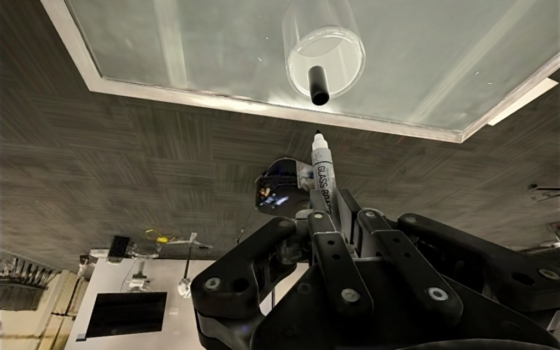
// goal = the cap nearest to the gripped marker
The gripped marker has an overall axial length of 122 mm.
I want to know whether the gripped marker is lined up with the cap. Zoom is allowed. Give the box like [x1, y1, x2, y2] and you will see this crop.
[250, 80, 350, 180]
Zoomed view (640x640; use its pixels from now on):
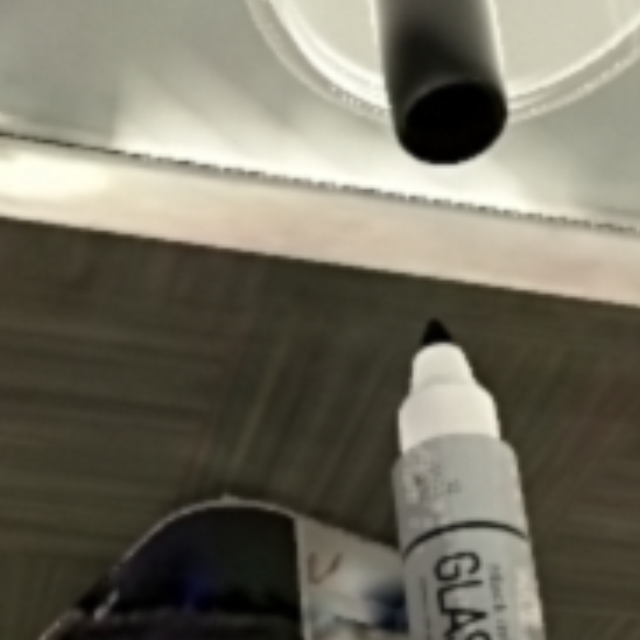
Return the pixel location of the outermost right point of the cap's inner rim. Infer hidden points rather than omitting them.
(499, 112)
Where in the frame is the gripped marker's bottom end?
(433, 321)
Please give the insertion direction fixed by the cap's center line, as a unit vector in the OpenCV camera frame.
[-0.02, -0.84, 0.54]
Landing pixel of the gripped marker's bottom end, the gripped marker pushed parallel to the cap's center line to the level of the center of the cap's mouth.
(410, 168)
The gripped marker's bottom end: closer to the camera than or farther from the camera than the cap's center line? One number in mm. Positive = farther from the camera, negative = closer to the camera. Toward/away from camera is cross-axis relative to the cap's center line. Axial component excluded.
6.7
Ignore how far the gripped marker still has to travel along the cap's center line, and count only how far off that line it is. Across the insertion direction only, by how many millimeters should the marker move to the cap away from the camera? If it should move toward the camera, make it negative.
-6.7 mm
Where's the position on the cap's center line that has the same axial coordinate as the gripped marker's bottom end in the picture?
(478, 277)
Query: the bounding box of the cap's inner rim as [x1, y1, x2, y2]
[403, 83, 499, 159]
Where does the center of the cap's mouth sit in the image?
(451, 122)
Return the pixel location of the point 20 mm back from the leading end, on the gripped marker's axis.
(450, 442)
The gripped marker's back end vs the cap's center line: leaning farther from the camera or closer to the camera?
farther
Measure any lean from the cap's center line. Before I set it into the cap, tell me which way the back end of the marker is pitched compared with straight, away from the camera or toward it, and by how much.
Away from the camera by 3°
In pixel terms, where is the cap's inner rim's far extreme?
(456, 158)
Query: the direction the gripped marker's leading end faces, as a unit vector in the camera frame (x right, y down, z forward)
[-0.03, -0.87, 0.49]
